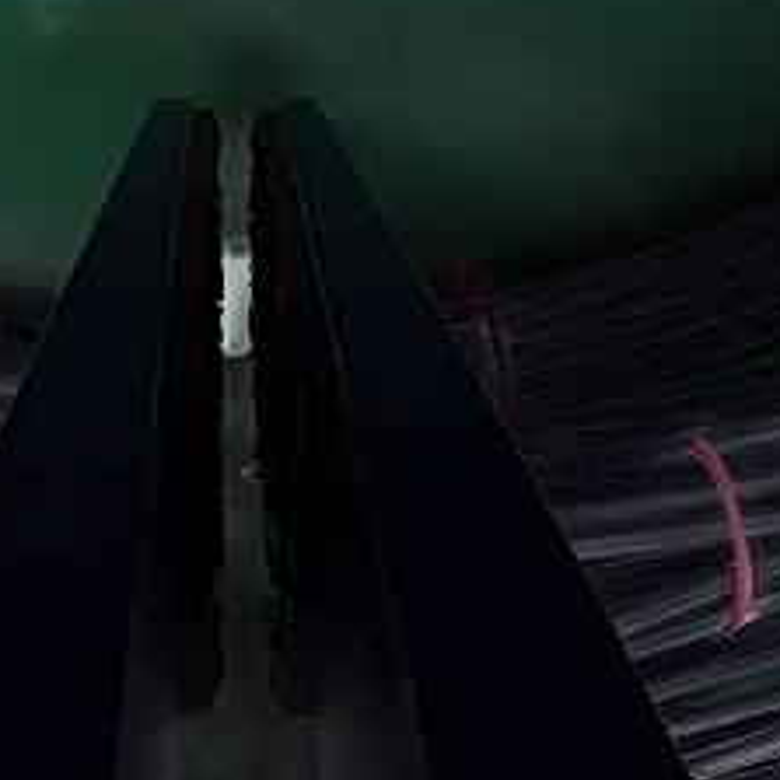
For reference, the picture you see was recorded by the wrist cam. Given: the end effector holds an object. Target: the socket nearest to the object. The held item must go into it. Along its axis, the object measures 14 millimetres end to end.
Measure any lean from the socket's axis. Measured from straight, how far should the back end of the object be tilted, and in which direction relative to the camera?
6°, toward the camera

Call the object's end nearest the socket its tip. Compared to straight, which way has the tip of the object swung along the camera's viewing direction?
Toward the camera

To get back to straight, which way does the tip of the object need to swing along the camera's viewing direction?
Away from the camera

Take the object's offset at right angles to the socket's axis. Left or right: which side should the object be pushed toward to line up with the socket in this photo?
right

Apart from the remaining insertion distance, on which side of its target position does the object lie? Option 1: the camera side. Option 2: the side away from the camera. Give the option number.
2

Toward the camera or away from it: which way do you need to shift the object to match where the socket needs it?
Toward

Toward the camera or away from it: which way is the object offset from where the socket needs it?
Away
